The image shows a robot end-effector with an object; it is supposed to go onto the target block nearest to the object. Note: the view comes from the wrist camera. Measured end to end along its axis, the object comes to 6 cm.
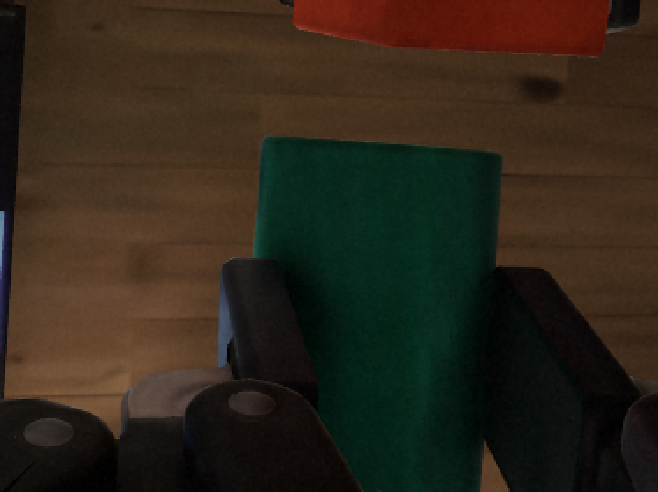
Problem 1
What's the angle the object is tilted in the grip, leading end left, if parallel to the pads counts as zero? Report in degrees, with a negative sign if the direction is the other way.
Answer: -1.7
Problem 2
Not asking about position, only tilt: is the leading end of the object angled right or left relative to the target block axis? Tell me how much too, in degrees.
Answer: 1.4 degrees left
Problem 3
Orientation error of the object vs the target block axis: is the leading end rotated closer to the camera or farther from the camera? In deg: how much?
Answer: 7.0 degrees farther
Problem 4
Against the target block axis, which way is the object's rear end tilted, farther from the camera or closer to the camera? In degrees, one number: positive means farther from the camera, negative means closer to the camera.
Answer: -7.0
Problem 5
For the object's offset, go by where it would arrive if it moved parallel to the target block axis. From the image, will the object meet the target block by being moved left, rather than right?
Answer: No
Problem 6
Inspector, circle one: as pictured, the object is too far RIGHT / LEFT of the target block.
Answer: Left
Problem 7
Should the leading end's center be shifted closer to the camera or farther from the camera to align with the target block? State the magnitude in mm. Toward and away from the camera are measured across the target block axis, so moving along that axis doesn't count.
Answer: Unclear from this view: somewhere between 5.0 mm closer and 13.0 mm farther. A closer look or another angle would help.
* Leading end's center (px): x=380, y=141
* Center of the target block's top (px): x=438, y=43
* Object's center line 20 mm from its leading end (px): x=370, y=296
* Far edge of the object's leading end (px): x=382, y=141
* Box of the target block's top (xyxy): [288, 29, 606, 58]
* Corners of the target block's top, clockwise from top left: x=288, y=29, x=485, y=40, x=606, y=58, x=382, y=47
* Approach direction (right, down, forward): [0.07, -0.99, -0.12]
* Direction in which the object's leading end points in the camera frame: [0.07, -1.00, 0.00]
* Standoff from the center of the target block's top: 13.1 mm
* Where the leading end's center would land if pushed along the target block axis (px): x=389, y=41
